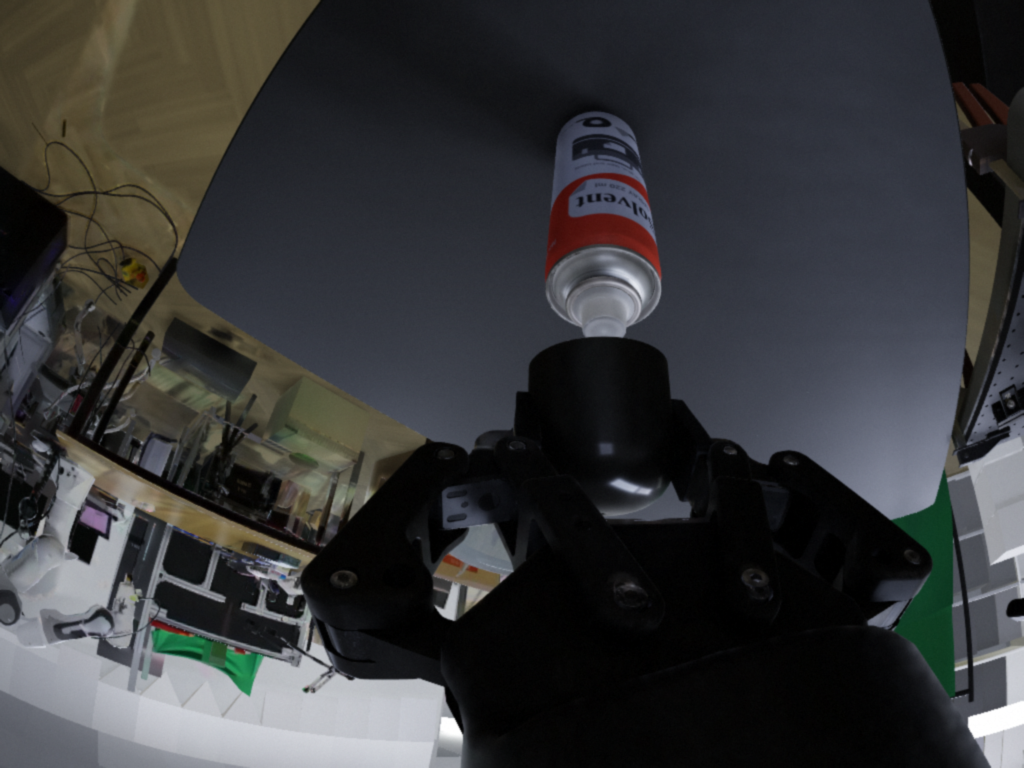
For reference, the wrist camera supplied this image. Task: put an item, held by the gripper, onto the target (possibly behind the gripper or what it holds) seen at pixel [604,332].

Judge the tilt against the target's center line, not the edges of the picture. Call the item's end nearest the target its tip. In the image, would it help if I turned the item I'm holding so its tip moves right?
Yes
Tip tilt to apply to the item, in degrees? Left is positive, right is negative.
-2°
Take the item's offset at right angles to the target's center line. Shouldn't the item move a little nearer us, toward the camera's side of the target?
No
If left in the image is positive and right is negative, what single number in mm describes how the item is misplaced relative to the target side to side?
+2.4 mm
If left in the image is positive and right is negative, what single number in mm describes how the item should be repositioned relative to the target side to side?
-2.4 mm
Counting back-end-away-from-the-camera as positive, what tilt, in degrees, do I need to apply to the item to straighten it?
-11 degrees
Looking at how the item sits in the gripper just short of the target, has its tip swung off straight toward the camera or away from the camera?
Its tip has swung 11° toward the camera.
